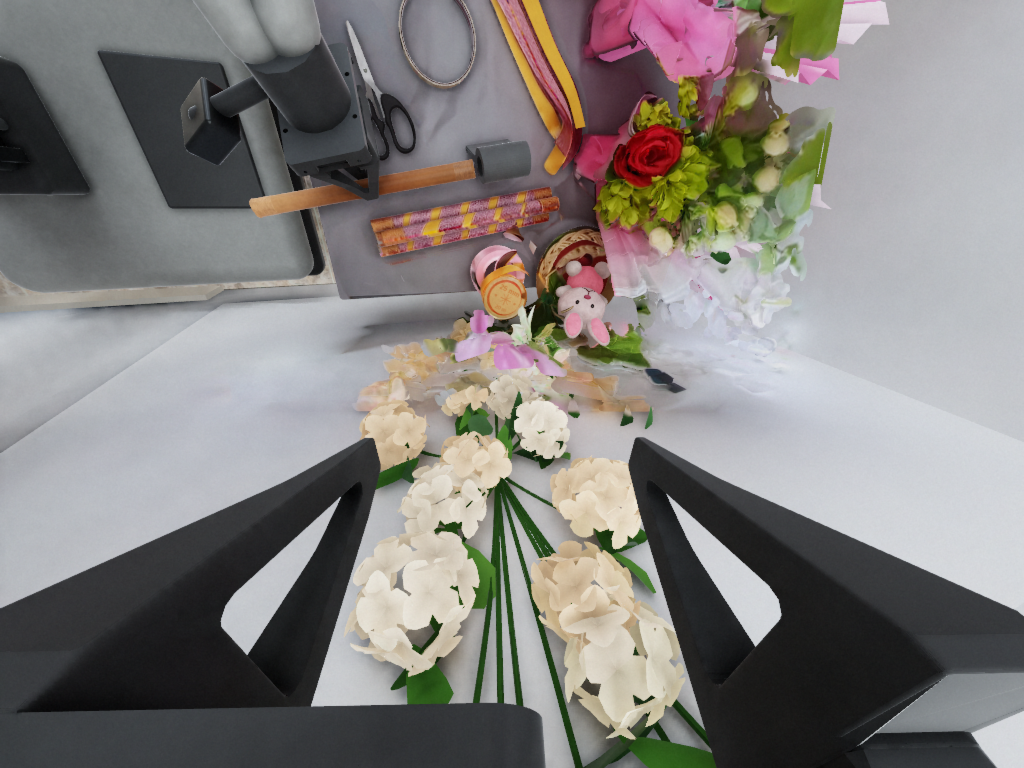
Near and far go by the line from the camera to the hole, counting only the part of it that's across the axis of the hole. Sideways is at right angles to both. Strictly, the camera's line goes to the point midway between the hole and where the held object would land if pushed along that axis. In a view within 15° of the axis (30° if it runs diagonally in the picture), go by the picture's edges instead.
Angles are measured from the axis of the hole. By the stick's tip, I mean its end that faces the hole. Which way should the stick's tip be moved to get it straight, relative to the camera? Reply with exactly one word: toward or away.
away

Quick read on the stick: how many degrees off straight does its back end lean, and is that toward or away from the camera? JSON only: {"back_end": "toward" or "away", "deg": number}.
{"back_end": "away", "deg": 9}
